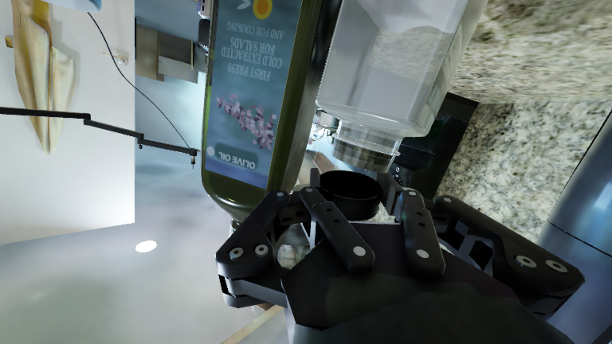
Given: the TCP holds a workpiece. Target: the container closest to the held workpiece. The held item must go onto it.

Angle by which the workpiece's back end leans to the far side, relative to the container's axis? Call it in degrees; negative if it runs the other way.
10
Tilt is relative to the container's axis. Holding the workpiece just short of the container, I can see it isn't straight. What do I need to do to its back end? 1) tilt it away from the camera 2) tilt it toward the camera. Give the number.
2
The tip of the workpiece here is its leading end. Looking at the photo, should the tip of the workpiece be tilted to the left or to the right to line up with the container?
To the right.
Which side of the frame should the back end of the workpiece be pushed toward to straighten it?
Left
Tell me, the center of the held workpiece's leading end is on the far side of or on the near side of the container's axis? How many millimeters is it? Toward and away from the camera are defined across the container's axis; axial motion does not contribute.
Hard to tell from this view: probably between 24.0 mm to the near side and 1.0 mm to the near side. A closer look or another angle would help.
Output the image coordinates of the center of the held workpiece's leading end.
[349, 182]
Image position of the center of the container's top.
[358, 162]
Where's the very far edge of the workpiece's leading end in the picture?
[352, 171]
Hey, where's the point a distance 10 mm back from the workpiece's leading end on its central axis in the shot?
[347, 193]
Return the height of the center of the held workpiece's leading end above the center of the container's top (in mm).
17.4 mm
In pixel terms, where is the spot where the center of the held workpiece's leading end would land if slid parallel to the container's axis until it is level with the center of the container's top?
[355, 163]
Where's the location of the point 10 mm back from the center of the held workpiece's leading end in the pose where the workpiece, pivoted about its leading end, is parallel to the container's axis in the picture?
[345, 193]
